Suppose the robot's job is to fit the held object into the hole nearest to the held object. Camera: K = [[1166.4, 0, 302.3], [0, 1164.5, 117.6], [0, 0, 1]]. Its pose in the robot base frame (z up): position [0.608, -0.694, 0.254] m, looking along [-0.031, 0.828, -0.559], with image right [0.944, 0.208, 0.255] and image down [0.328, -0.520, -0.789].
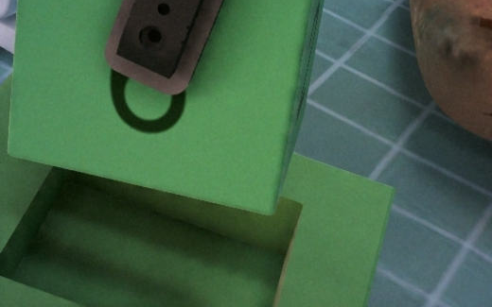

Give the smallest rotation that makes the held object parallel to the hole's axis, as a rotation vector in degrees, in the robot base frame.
[10, 8, 0]
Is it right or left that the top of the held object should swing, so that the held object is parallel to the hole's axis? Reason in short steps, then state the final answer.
Leading end at (168,136)
10 mm back along its center line: (172,104)
If it were straight, that would be at (175,108)
The difference has a component of 3.7 px left
At about 3.61 px/mm, that's 3.7 / 3.61 = 1.0 mm
Its top leans asin(1.0 / 10) = 6° that way, so its leading end points right
Answer: Right
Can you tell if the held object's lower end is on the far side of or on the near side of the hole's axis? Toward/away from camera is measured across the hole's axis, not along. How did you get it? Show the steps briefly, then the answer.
Leading end at (168,136), hole at (161,236)
Gap along the axis ≈ 29.8 mm
Pushed straight in, it lands at (149,214)
Its miss has a component of 18.5 px to the far side
Scale that way ≈ 2.24 px/mm
Offset = 18.5 / 2.24 = 8.3 mm
Answer: Far side
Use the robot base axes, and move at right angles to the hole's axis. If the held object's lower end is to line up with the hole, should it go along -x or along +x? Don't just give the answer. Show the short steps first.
Move right ≈ 4.9 mm, along [0.99, 0.16, 0.00]
Move to the far side ≈ -8.2 mm, along [-0.16, 0.99, 0.00]
x: 4.9 × 0.99 + -8.2 × -0.16 = 6.2 mm
Answer: +x
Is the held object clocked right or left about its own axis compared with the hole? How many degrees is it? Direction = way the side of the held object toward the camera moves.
0°
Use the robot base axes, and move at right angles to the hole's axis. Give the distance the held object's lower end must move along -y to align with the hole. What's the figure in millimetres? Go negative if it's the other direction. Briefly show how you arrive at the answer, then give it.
Move right ≈ 4.9 mm, along [0.99, 0.16, 0.00]
Move to the far side ≈ -8.2 mm, along [-0.16, 0.99, 0.00]
y: 4.9 × 0.16 + -8.2 × 0.99 = -7.3 mm
Answer: 7.3
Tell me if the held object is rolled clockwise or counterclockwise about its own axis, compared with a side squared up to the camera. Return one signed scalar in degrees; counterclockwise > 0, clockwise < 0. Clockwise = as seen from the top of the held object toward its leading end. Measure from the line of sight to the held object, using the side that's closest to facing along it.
-13
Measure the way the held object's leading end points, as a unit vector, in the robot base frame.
[0.13, -0.18, -0.98]
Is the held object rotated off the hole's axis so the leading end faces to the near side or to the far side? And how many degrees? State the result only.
Near side, 11°
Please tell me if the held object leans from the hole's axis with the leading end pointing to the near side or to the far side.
Near side
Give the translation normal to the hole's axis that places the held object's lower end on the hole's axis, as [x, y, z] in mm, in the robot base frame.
[6.2, -7.4, 0.0]
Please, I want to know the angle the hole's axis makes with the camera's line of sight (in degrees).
49°
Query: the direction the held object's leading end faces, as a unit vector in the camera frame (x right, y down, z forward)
[-0.16, 0.90, 0.39]
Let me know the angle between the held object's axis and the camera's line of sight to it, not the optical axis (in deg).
65°
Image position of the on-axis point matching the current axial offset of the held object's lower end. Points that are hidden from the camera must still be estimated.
(181,157)
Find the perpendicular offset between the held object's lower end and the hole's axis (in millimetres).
9.6 mm
